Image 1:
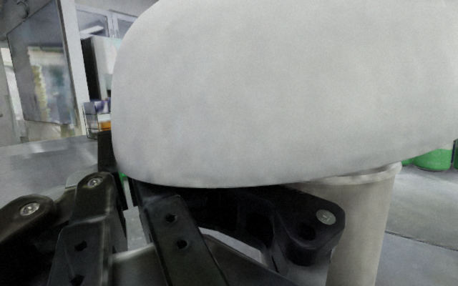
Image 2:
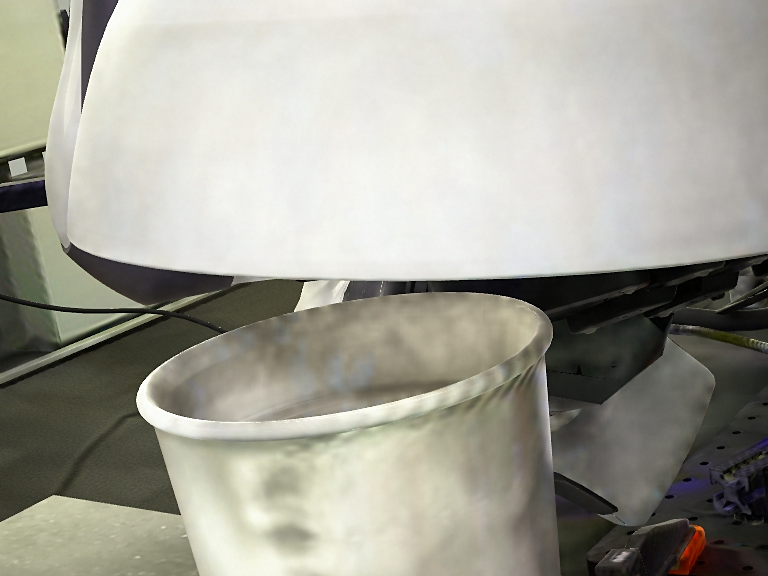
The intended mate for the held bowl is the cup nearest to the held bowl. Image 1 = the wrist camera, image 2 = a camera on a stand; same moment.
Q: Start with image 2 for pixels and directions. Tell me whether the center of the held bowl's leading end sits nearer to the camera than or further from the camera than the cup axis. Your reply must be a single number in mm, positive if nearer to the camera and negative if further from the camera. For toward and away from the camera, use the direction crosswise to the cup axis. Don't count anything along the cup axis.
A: -9.1
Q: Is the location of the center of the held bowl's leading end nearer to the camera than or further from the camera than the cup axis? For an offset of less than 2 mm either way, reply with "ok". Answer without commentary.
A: Further
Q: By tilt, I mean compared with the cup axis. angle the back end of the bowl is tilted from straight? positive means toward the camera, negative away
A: -3.1°
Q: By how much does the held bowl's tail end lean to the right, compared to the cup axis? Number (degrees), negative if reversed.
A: 7.6
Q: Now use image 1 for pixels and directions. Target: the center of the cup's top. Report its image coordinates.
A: (316, 154)
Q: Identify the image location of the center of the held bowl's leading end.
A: (270, 122)
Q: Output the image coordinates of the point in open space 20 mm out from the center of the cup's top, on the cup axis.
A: (316, 123)
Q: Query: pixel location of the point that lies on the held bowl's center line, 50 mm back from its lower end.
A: (257, 32)
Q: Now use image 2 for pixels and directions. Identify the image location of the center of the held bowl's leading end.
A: (465, 212)
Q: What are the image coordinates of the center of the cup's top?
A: (342, 350)
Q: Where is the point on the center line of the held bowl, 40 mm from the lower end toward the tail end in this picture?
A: (459, 28)
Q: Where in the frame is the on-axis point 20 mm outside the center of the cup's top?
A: (326, 262)
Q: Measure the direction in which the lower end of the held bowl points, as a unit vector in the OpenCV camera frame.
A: [0.04, 0.98, 0.18]
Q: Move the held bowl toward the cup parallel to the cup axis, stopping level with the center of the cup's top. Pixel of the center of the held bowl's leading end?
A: (481, 315)
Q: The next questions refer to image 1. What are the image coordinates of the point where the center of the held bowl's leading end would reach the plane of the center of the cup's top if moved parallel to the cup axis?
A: (270, 160)
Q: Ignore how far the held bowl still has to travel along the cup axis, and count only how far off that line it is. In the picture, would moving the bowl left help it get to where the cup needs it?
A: No
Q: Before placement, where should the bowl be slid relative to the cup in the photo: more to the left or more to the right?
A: It should be slid more to the right.
